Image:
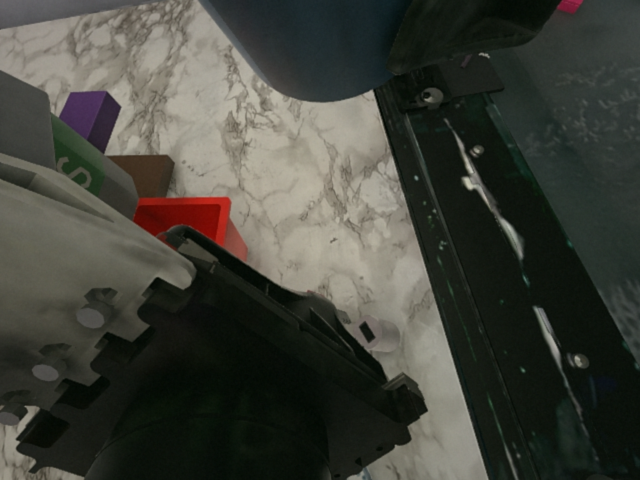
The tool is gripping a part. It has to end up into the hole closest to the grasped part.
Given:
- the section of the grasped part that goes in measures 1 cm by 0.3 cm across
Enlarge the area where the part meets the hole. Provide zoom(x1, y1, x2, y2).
zoom(320, 270, 420, 370)
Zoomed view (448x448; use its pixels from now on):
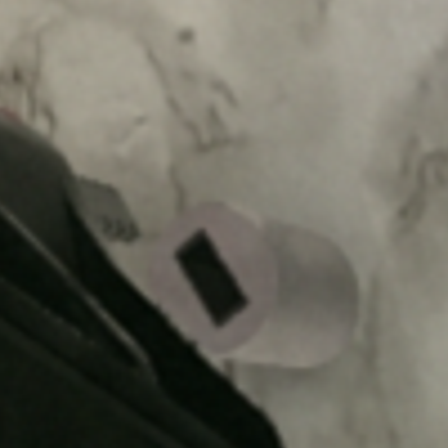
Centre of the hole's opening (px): (209, 277)
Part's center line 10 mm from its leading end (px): (99, 209)
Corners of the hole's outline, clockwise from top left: (177, 257), (204, 234), (244, 299), (215, 322)
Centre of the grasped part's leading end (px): (131, 217)
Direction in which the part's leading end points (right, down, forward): [0.59, 0.35, 0.73]
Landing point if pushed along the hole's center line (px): (225, 242)
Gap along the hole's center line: 33.1 mm
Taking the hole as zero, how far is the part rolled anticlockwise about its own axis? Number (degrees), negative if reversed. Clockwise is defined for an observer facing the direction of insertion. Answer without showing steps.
-1
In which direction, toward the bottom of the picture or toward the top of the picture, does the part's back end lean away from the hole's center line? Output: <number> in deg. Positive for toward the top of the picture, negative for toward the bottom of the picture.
0
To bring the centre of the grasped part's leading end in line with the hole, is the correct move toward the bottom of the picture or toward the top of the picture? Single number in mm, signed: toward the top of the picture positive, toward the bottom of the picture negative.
-6.9
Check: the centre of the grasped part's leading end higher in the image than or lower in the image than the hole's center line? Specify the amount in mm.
Higher, 6.9 mm
